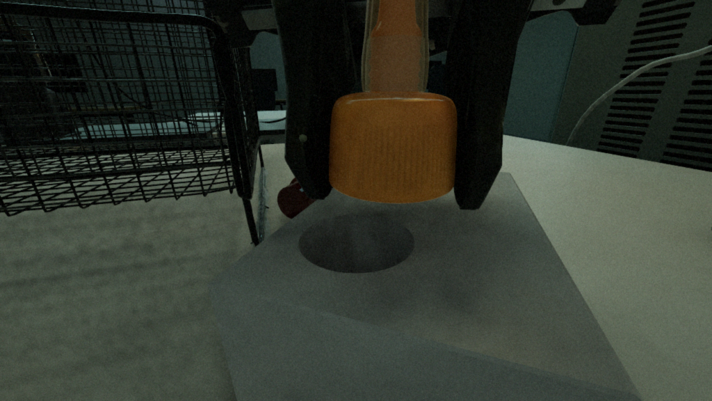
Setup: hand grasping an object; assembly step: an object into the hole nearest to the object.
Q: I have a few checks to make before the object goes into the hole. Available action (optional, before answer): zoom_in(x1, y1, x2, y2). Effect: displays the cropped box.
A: zoom_in(200, 0, 600, 400)
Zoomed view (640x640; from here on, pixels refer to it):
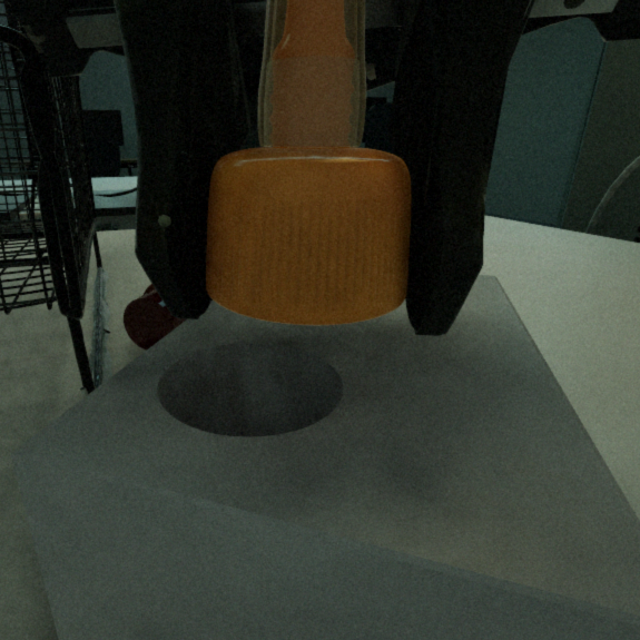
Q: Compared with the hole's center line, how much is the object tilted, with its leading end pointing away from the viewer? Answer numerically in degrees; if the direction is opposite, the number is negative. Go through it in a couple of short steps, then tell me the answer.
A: If it were straight, the object would be seen about 73° from end-on
It's seen about 71° from end-on
Its rear end leans 73 - 71 = 2° toward the viewer, so its leading end points away from the viewer
=> 2
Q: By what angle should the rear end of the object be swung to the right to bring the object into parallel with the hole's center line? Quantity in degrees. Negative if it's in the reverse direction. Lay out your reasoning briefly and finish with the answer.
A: Leading end at x=303, y=287
30 mm back along its center line: x=313, y=85
If it were straight, that would be at x=310, y=86
The difference has a component of 2.4 px to the right
At about 7.09 px/mm, that's 2.4 / 7.09 = 0.3 mm
Its rear end leans asin(0.3 / 30) = 1° that way, so its leading end points to the left
=> -1
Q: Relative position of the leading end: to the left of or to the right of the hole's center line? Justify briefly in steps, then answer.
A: Leading end at x=303, y=287, hole at x=250, y=380
Gap along the axis ≈ 17.7 mm
Pushed straight in, it lands at x=300, y=380
Its miss has a component of 50.0 px to the right
Scale that way ≈ 5.48 px/mm
Offset = 50.0 / 5.48 = 9.1 mm
=> Right
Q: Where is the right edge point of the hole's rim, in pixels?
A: x=342, y=382
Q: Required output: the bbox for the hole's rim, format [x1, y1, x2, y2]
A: [157, 342, 343, 436]
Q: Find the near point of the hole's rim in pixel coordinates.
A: x=243, y=436
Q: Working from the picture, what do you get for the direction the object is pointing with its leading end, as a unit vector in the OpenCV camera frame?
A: [0.00, 0.92, 0.39]
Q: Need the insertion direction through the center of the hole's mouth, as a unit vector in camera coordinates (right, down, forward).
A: [0.01, 0.93, 0.37]
